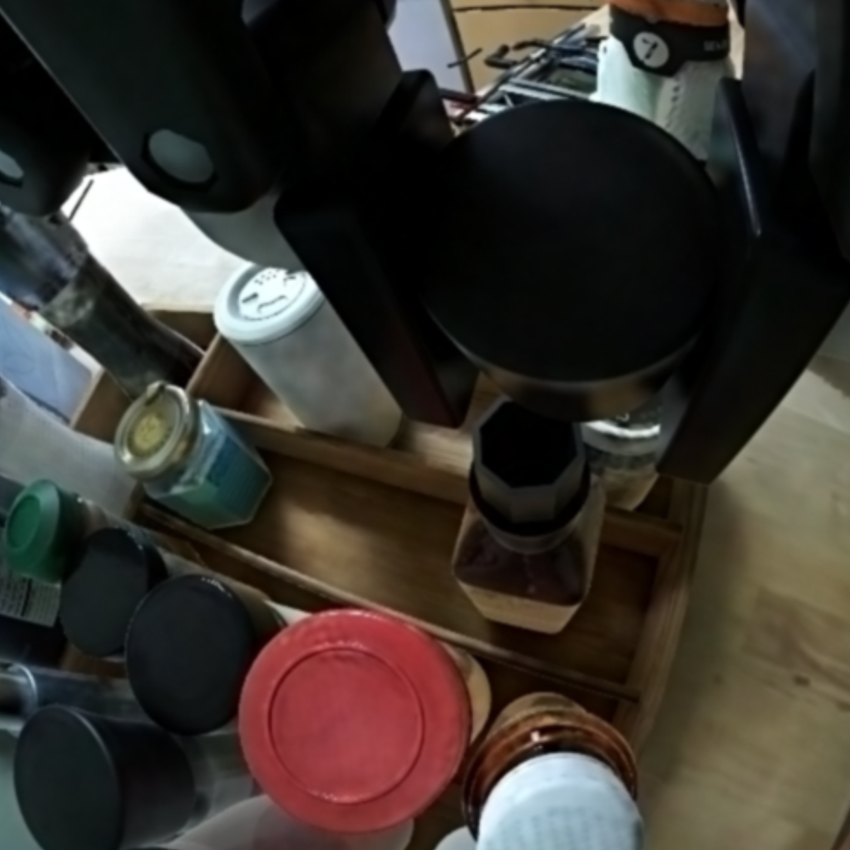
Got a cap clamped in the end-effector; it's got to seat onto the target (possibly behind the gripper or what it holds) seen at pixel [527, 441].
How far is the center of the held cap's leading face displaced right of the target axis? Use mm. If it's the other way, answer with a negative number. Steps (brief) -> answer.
Lower end at (576, 309), target at (527, 441)
Gap along the axis ≈ 36.8 mm
Pushed straight on, it lands at (566, 449)
Its miss has a component of 39.4 px right
Scale that way ≈ 5.52 px/mm
Offset = 39.4 / 5.52 = 7.1 mm
Answer: 7.1
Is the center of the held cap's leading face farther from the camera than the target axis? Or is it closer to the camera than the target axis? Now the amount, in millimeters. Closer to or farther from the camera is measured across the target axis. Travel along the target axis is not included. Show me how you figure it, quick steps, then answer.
Lower end at (576, 309), target at (527, 441)
Gap along the axis ≈ 36.8 mm
Pushed straight on, it lands at (566, 449)
Its miss has a component of 6.5 px closer to the camera
Scale that way ≈ 5.11 px/mm
Offset = 6.5 / 5.11 = 1.3 mm
Answer: Closer, 1.3 mm
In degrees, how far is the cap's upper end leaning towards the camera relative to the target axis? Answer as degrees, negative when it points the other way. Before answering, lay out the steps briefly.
If it were straight, the cap would be seen about 41° from end-on
It's seen about 22° from end-on
Its upper end leans 41 - 22 = 19° closer to the camera, so its lower end points farther from the camera
Answer: 19
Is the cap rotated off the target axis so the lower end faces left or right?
Right
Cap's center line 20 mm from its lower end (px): (565, 214)
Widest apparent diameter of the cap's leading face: 221 px
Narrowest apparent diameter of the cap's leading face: 208 px
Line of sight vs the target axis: 26°
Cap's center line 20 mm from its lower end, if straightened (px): (575, 158)
